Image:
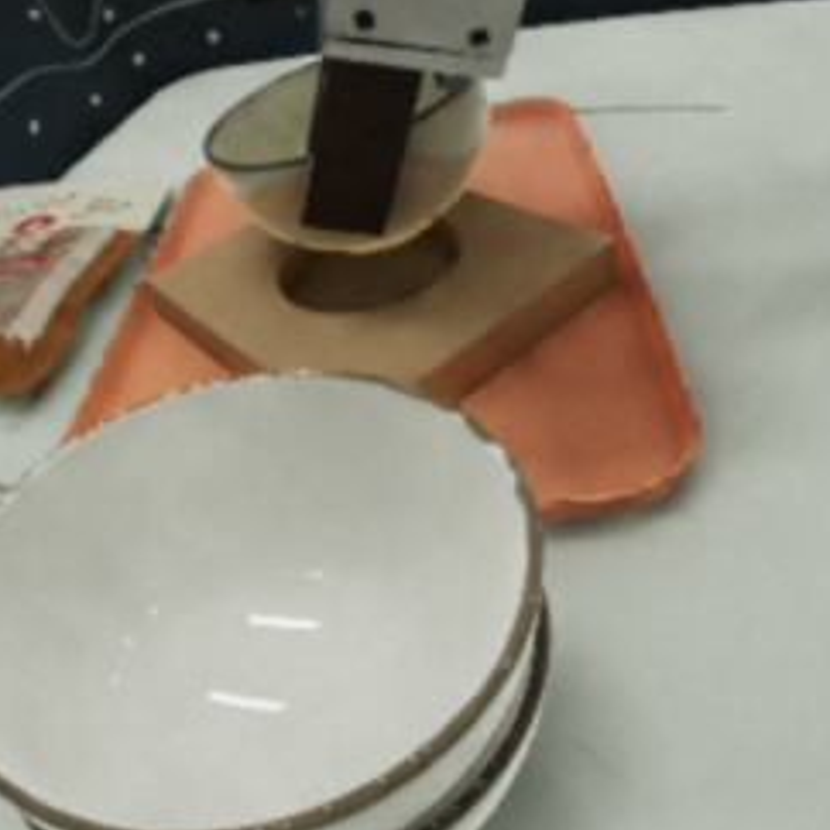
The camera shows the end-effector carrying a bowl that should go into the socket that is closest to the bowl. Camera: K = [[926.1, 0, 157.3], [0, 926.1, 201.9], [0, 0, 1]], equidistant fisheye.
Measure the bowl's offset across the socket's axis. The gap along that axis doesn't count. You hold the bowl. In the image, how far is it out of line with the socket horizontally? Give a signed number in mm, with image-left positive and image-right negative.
-10.2 mm
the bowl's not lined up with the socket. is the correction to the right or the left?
to the left
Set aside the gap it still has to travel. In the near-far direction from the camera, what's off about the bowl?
It's too far from the camera.
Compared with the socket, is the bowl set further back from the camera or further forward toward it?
Further back
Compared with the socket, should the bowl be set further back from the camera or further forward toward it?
Further forward
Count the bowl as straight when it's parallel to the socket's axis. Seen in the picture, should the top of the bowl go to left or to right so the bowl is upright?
right
